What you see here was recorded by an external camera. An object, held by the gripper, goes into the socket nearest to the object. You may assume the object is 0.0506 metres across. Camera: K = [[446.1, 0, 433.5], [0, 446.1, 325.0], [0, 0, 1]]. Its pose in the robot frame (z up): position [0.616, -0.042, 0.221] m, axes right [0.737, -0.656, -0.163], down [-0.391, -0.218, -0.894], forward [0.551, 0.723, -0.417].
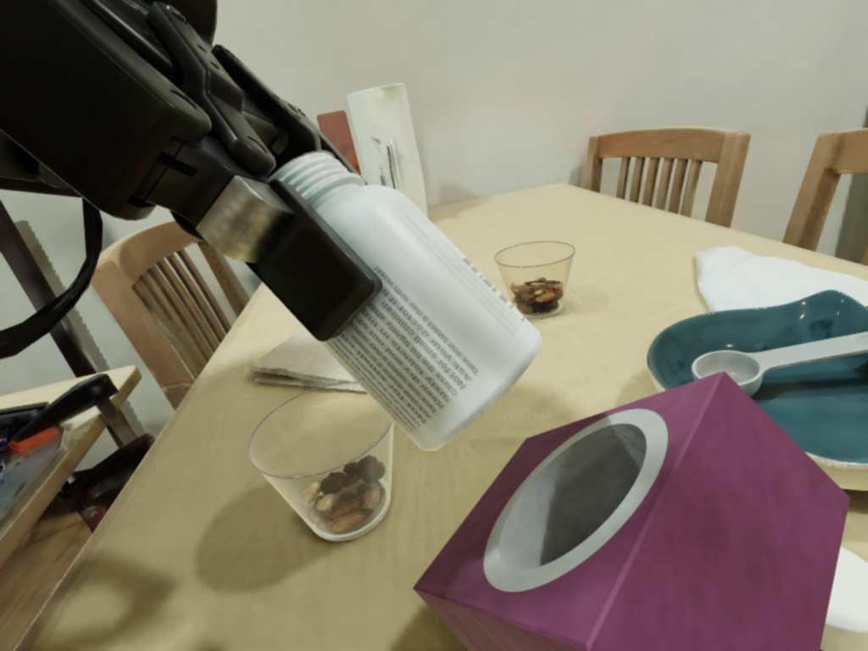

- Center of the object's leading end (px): (485, 395)
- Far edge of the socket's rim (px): (545, 466)
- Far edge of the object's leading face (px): (478, 388)
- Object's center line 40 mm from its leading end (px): (395, 302)
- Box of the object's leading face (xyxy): [428, 340, 545, 454]
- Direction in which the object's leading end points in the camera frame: [0.70, 0.72, -0.04]
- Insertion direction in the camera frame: [0.69, 0.72, -0.06]
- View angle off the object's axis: 81.4°
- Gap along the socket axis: 34.4 mm
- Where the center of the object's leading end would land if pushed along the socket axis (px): (564, 478)

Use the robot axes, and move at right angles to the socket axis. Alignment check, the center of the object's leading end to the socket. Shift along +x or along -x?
-x

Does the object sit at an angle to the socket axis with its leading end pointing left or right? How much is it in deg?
Right, 0.6°

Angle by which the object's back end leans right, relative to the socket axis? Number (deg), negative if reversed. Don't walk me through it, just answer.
-0.6

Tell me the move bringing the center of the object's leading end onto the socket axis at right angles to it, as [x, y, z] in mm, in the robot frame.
[-5.6, -5.0, 3.0]

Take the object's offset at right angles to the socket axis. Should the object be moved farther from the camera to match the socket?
No

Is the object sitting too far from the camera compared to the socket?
Yes

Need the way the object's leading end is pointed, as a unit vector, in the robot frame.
[0.21, -0.64, -0.74]
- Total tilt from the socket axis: 1.0°
